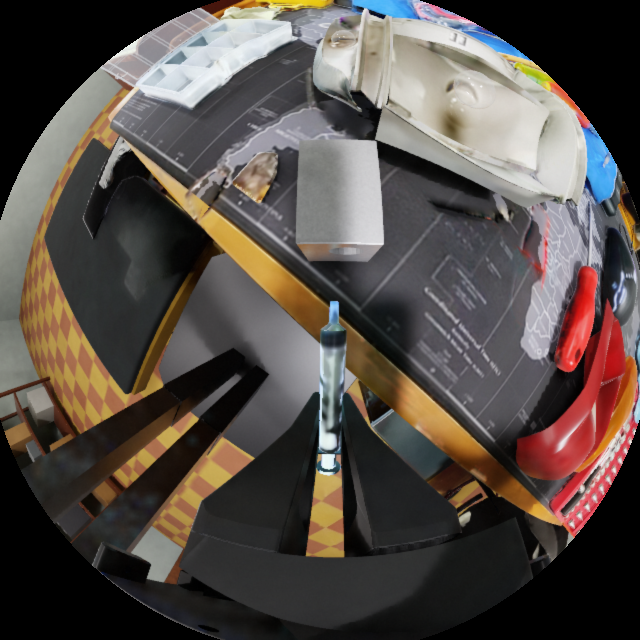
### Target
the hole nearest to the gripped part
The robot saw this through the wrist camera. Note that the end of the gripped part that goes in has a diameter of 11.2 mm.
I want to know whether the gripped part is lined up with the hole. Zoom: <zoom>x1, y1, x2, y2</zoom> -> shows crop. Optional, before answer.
<zoom>240, 200, 420, 380</zoom>
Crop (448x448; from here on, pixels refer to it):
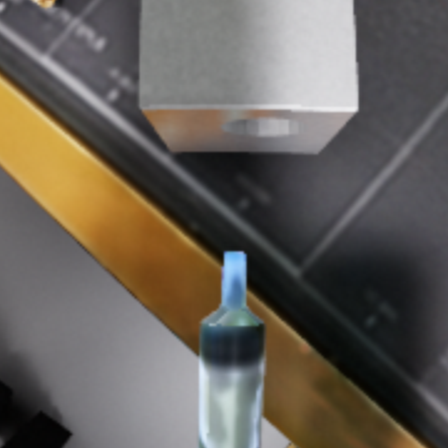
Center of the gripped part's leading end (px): (234,251)
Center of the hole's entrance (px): (265,127)
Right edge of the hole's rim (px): (309,128)
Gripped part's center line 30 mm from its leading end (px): (230,422)
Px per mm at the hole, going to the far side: 1.2
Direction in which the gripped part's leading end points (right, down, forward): [0.02, -0.99, -0.10]
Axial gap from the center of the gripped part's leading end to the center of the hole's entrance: 2.14 cm
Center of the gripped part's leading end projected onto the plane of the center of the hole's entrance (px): (235,127)
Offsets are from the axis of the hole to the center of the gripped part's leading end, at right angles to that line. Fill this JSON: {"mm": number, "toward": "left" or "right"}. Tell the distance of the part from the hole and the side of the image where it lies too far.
{"mm": 5.1, "toward": "left"}
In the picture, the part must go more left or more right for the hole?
More right
